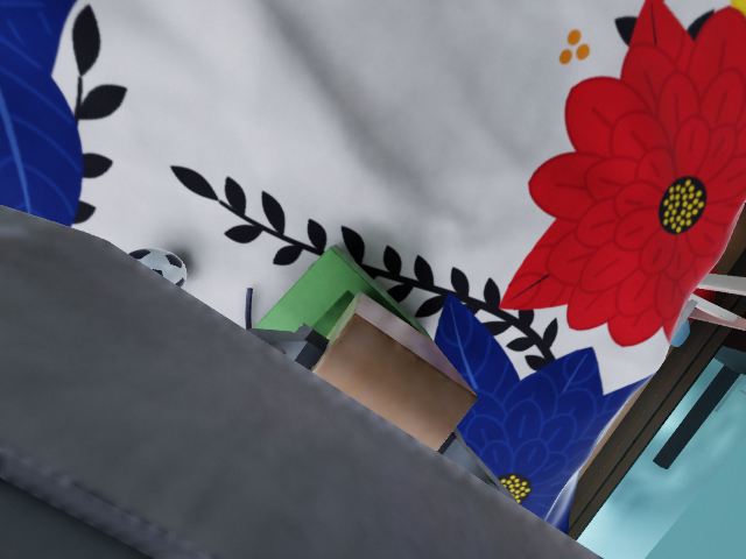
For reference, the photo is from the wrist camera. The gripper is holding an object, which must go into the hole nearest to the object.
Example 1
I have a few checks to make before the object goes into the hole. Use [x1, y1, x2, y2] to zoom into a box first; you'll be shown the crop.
[260, 200, 550, 490]
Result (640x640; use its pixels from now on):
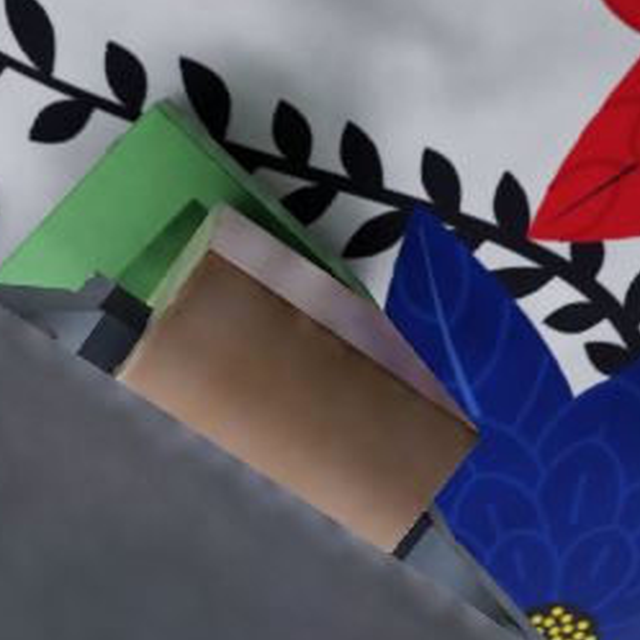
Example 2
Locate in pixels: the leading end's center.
(244, 338)
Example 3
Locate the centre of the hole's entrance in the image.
(198, 339)
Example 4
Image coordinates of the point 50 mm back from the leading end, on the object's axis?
(249, 450)
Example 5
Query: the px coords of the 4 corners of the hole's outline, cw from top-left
(193, 197), (342, 333), (202, 466), (49, 345)
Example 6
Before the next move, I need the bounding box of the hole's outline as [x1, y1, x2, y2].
[49, 197, 342, 466]
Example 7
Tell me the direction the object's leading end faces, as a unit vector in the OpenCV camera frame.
[-0.03, -0.10, 1.00]
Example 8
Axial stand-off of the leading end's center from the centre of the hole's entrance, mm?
7.0 mm
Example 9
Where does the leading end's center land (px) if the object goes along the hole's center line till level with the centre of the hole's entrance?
(243, 326)
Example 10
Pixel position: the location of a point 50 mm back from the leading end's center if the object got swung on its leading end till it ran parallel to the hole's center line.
(255, 473)
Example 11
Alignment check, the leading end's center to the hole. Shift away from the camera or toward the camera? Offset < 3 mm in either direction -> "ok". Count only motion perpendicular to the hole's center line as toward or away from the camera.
Away
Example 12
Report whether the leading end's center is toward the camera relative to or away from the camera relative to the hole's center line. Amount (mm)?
Toward, 4.1 mm
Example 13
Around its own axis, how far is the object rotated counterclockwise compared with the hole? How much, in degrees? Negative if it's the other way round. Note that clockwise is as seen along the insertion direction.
9
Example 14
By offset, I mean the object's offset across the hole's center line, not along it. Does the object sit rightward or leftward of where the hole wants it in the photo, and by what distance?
Rightward, 13.6 mm
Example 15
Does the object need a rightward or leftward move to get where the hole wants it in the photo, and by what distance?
Leftward, 13.6 mm
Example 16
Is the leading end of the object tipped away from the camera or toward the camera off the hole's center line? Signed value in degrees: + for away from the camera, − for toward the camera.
5
